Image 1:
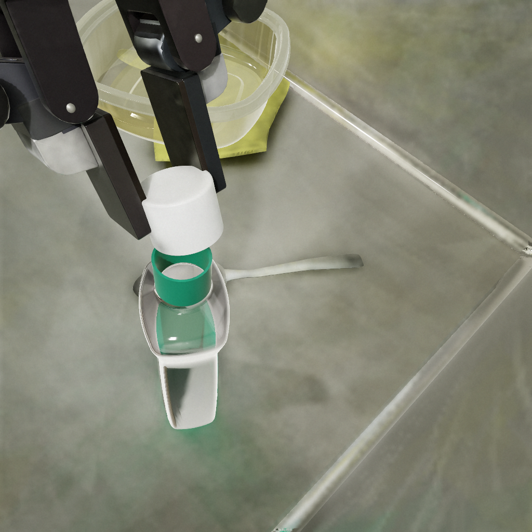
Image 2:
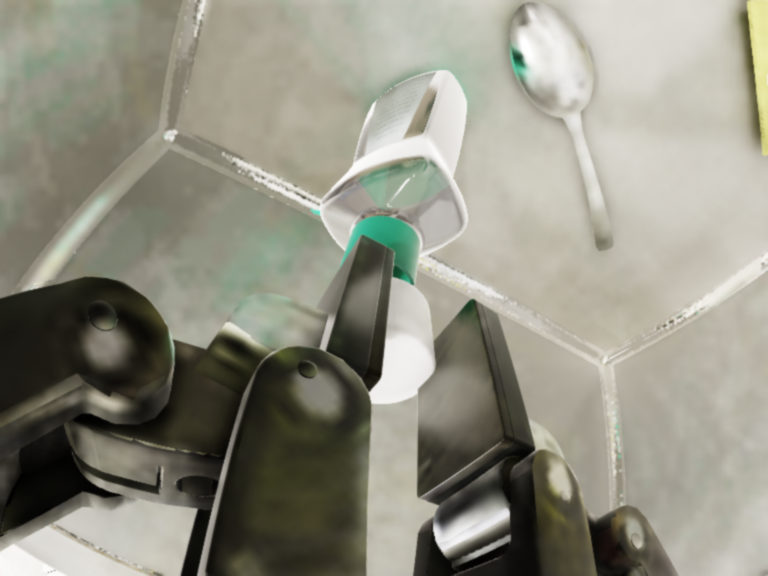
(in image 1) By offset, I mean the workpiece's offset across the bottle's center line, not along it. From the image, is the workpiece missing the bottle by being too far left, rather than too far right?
No
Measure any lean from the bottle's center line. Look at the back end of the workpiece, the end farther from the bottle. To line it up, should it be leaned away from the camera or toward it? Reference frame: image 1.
Toward it
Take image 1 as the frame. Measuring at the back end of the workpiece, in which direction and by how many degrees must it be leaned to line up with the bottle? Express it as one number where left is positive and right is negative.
-12°
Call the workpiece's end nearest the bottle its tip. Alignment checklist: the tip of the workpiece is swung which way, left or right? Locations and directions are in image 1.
right
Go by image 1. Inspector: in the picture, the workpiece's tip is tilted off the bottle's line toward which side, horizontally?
Right
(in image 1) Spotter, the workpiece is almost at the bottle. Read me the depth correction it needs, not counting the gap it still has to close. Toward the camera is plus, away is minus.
+2.6 mm
